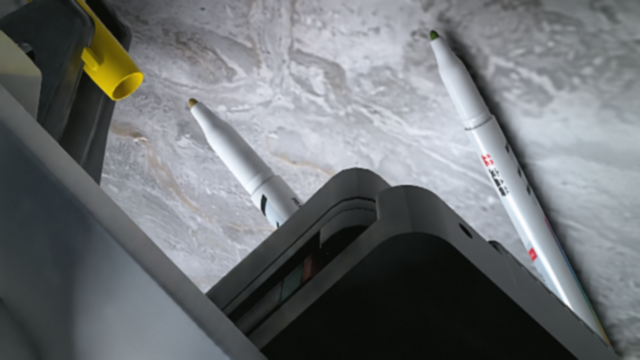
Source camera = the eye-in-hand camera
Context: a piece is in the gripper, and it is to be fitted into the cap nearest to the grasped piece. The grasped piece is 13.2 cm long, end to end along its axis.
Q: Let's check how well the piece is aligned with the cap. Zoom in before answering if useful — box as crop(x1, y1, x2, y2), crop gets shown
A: crop(60, 0, 290, 230)
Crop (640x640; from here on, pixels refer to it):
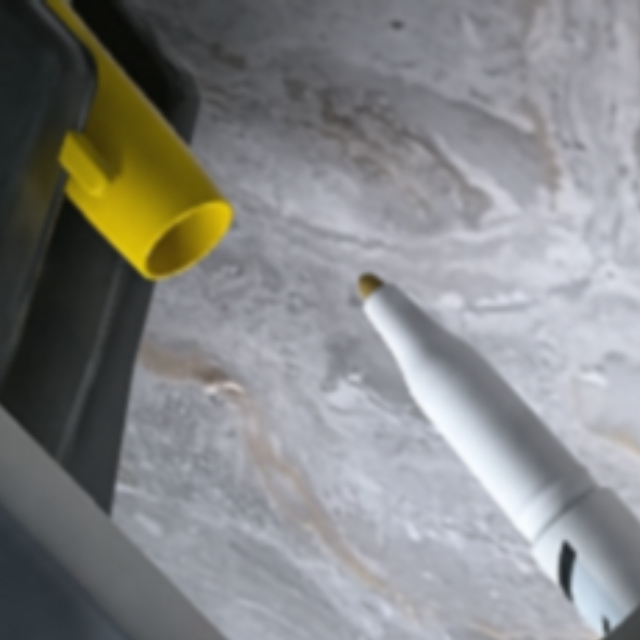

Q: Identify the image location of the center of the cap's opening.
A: (188, 240)

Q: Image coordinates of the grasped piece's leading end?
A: (361, 275)

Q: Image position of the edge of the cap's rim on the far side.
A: (202, 255)

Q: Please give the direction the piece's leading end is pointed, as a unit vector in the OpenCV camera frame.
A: [-0.65, -0.74, 0.17]

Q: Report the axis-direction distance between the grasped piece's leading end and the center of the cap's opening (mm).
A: 12.9 mm

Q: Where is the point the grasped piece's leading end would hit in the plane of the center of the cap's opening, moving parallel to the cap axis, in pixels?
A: (279, 182)

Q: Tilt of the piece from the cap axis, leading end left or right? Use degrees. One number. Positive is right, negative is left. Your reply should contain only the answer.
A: +0.6

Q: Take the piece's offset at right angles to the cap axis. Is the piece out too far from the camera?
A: Yes

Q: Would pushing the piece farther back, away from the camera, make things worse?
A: Yes

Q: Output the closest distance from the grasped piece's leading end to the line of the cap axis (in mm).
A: 11.0 mm
